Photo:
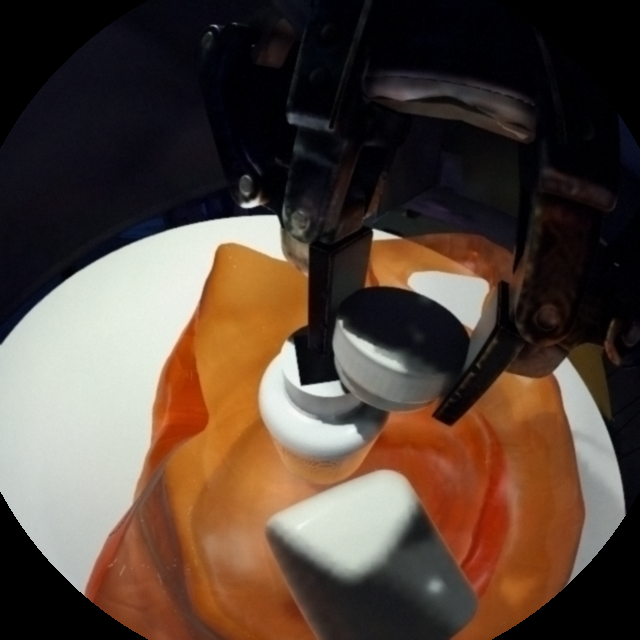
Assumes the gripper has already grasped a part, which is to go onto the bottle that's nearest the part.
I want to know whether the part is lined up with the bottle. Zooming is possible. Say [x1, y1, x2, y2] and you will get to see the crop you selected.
[250, 190, 570, 510]
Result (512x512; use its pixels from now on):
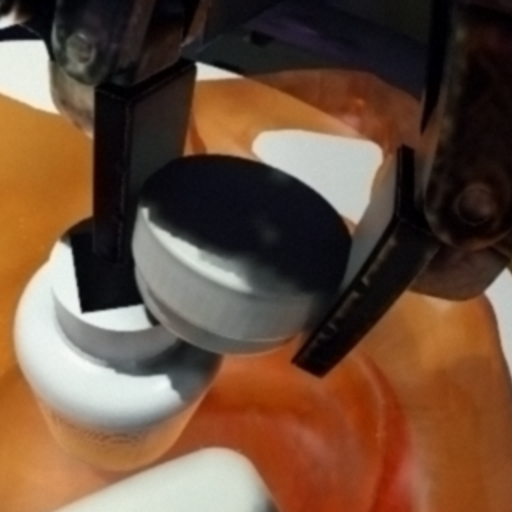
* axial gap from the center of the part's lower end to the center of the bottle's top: 0.4 cm
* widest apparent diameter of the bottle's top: 151 px
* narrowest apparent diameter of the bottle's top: 119 px
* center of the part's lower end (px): (226, 278)
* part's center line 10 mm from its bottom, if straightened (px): (238, 244)
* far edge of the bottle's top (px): (141, 212)
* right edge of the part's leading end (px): (309, 297)
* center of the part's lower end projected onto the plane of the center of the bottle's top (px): (221, 290)
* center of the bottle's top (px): (124, 264)
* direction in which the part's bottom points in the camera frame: [-0.10, 0.80, 0.59]
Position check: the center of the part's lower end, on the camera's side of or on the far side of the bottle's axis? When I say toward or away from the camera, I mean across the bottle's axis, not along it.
camera's side
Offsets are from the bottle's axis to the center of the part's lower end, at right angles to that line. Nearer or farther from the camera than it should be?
nearer
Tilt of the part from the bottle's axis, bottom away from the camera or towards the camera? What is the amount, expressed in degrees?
8.3° towards
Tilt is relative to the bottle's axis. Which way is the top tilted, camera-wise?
Away from the camera.
